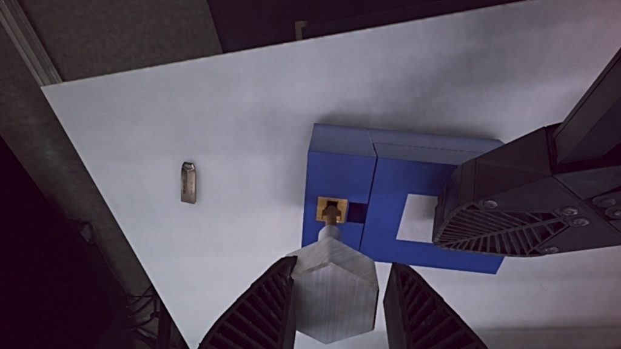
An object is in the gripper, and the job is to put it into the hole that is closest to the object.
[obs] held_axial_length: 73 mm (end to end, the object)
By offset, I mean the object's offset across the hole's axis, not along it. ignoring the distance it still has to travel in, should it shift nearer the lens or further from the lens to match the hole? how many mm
further from the lens, 4.0 mm

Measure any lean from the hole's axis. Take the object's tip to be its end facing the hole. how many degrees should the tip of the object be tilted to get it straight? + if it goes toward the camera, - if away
+4°

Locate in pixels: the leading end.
(331,207)

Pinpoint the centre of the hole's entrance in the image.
(331,210)

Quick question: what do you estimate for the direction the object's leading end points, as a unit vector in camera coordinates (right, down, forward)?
[0.09, -0.40, 0.91]

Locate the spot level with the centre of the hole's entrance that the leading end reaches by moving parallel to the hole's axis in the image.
(331,205)

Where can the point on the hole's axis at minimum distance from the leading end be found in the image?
(331,213)
